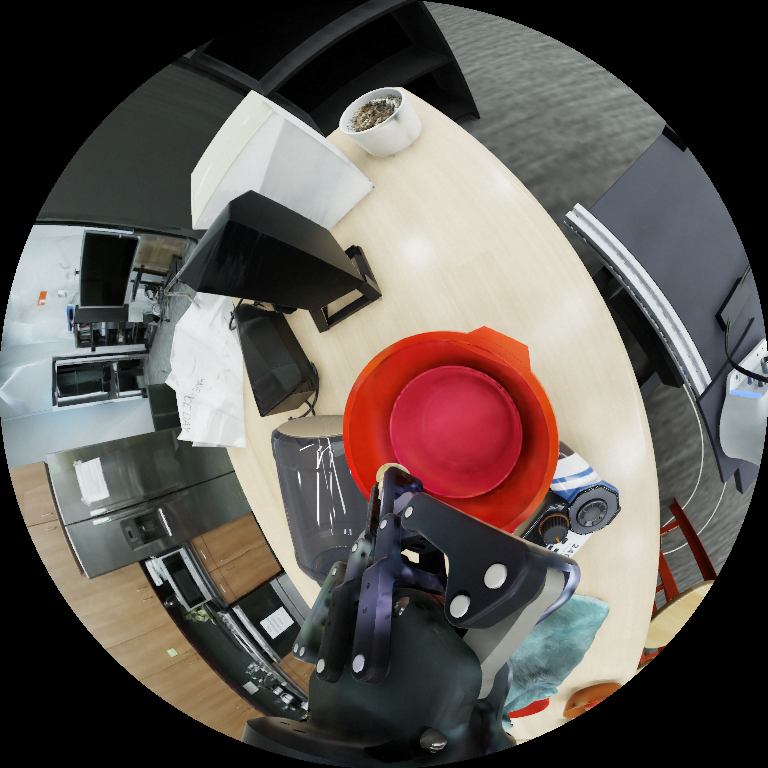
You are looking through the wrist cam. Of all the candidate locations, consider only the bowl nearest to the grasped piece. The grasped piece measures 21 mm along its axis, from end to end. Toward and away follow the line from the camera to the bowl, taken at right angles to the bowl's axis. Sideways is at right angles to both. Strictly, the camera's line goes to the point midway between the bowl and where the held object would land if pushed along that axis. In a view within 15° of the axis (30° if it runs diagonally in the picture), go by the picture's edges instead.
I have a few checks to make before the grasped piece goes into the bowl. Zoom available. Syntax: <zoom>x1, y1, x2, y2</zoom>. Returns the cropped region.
<zoom>250, 260, 640, 650</zoom>
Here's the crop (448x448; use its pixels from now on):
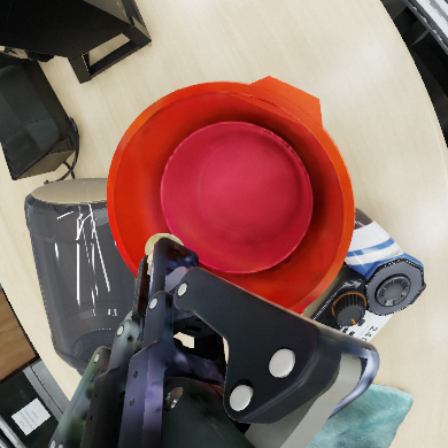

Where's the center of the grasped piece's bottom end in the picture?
(165, 250)

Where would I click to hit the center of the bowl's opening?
(215, 220)

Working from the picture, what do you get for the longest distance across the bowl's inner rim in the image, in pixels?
238 px

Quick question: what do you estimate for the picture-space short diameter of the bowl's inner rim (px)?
220 px

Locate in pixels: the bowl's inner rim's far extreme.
(147, 282)

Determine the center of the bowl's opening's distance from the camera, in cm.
16.6 cm

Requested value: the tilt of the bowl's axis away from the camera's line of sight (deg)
26.9°

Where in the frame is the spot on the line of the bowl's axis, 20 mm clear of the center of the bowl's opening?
(202, 234)

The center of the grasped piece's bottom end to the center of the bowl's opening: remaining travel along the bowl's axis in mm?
20.5 mm

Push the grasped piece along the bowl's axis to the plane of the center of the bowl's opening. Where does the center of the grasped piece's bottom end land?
(181, 236)

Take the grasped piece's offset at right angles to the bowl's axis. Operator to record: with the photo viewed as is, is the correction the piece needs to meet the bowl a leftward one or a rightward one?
Rightward

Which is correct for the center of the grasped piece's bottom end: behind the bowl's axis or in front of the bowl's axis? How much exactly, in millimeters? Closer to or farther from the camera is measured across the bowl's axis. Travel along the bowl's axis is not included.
Behind, 22.5 mm

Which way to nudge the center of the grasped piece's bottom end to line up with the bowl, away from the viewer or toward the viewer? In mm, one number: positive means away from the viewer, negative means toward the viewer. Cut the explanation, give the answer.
-22.5

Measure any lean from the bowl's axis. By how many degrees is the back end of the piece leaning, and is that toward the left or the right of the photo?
14.8°, toward the right.

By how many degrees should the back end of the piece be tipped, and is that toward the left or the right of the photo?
14.8°, toward the left.
